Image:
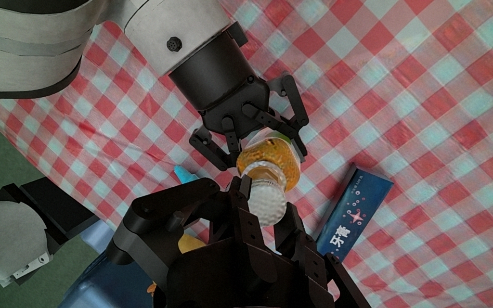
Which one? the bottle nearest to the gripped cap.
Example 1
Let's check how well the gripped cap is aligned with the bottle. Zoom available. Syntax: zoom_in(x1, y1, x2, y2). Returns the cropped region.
zoom_in(210, 130, 310, 230)
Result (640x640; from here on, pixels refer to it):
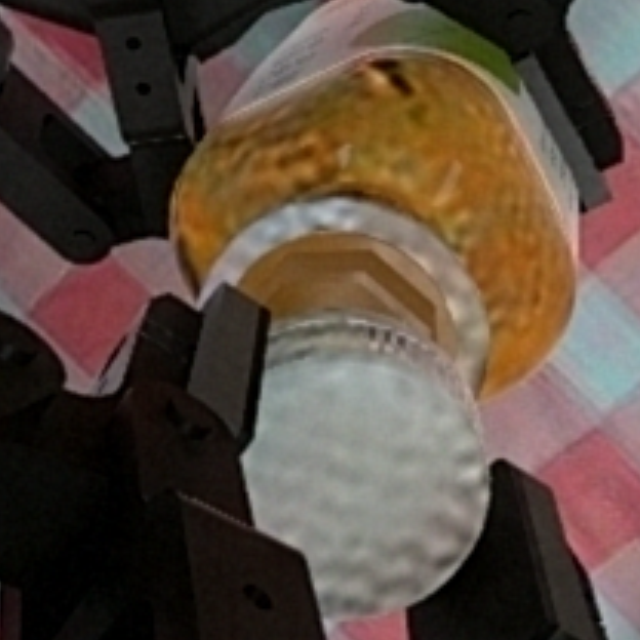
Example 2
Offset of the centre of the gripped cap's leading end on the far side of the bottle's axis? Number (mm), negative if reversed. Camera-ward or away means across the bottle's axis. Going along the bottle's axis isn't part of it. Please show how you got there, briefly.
Leading end at [337, 440], bottle at [328, 371]
Gap along the axis ≈ 17.3 mm
Pushed straight on, it lands at [353, 384]
Its miss has a component of 4.0 px away from the camera
Scale that way ≈ 6.76 px/mm
Offset = 4.0 / 6.76 = 0.6 mm
Answer: 0.6
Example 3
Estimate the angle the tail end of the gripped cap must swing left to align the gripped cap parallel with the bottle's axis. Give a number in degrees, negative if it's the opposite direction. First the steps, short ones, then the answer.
Leading end at [337, 440]
10 mm back along its center line: [337, 478]
If it were straight, that would be at [325, 477]
The difference has a component of 11.6 px right
At about 8.52 px/mm, that's 11.6 / 8.52 = 1.4 mm
Its tail end leans asin(1.4 / 10) = 8° that way, so its leading end points left
Answer: 8
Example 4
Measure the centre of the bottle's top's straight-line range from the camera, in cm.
20.9 cm
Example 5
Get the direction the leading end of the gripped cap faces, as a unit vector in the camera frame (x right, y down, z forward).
[0.05, -0.27, 0.96]
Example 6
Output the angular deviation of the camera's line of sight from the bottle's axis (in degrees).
25
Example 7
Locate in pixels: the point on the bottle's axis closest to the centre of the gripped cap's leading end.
[310, 427]
